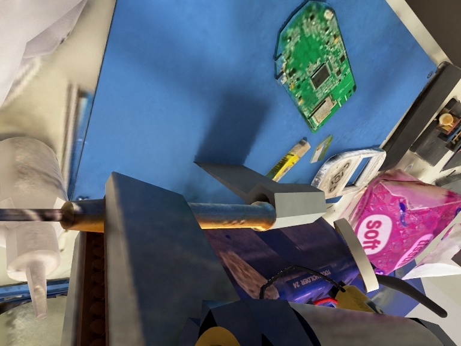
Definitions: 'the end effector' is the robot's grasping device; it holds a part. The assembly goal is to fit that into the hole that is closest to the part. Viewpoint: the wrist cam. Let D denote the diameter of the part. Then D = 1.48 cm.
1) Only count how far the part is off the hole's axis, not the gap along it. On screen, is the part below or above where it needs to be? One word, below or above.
below
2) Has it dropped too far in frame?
Yes
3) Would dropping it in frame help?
No
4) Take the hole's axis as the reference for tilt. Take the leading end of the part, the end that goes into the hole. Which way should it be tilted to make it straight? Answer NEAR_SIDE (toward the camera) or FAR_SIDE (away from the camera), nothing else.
NEAR_SIDE
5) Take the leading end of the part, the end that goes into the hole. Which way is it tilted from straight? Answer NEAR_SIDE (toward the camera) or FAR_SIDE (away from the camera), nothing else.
FAR_SIDE
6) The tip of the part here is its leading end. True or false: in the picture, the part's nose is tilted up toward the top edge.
False
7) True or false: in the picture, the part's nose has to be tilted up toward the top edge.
True
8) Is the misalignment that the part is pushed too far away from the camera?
No
